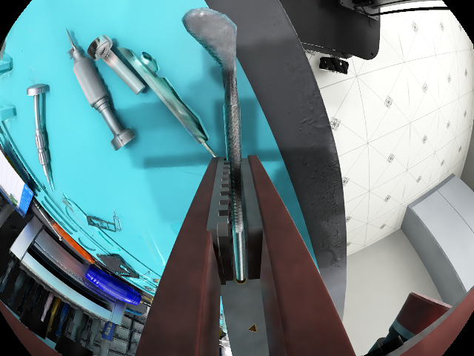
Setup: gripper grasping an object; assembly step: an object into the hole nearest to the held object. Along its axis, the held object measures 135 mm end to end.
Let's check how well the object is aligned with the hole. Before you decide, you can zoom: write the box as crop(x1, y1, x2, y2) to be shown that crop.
crop(190, 220, 290, 320)
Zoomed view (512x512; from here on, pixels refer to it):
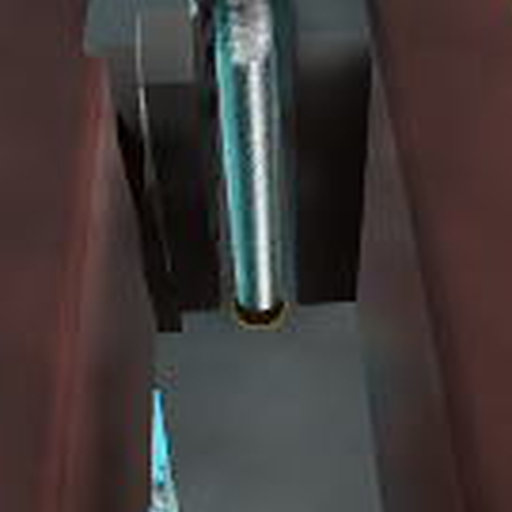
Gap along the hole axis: 1 mm
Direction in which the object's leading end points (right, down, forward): [0.04, 0.87, 0.49]
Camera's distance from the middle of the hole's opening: 12.6 cm
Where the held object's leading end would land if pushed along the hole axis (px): [258, 300]
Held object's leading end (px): [258, 295]
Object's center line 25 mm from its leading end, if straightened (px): [258, 193]

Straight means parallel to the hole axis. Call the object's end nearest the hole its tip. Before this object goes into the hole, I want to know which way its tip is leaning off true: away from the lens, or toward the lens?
Toward the lens

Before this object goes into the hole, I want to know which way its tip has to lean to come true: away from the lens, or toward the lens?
Away from the lens
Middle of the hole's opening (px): [259, 305]
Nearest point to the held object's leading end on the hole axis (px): [259, 301]
